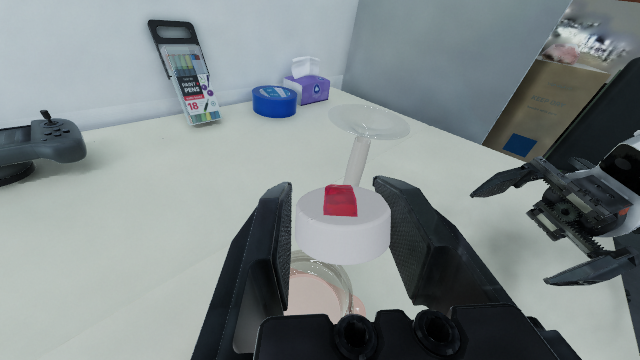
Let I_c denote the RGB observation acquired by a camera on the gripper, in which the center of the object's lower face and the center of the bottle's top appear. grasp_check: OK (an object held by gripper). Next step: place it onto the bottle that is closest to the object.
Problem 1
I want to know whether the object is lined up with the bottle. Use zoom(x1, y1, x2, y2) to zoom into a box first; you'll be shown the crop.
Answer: zoom(170, 80, 450, 360)
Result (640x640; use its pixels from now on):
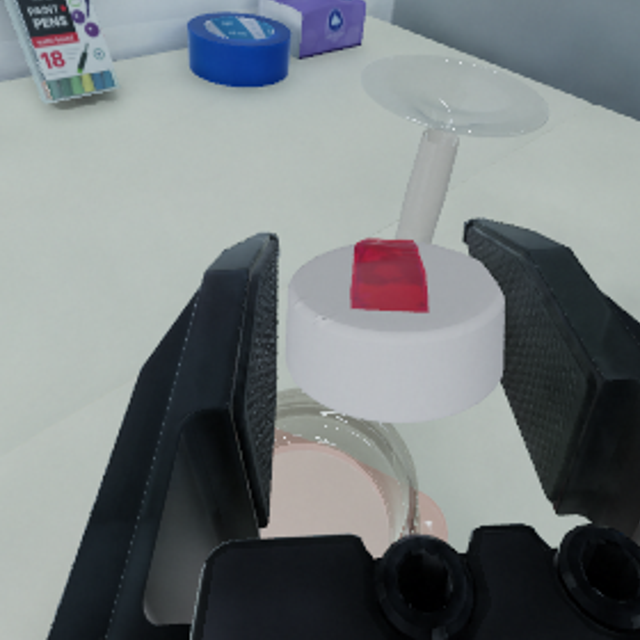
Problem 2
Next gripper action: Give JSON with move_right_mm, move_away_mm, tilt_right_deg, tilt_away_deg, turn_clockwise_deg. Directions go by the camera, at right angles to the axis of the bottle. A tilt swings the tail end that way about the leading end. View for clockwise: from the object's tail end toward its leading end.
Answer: {"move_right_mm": -7.9, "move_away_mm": -22.6, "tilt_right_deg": 12, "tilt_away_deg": -15, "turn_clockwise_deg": 0}
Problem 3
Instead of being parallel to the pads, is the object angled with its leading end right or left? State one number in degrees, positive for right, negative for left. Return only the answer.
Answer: -1
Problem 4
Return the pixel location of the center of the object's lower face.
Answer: [393, 348]
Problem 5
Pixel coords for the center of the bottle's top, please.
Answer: [315, 475]
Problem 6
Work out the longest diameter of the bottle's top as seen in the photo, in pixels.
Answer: 217
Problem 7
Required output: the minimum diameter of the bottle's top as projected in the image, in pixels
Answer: 210
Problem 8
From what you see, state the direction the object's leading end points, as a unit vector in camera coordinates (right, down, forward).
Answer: [0.02, 0.93, 0.35]
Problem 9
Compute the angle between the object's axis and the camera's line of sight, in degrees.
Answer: 56
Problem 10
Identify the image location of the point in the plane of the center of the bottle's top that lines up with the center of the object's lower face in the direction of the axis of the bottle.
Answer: [384, 380]
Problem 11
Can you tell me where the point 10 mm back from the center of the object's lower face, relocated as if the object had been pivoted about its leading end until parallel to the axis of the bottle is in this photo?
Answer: [404, 312]
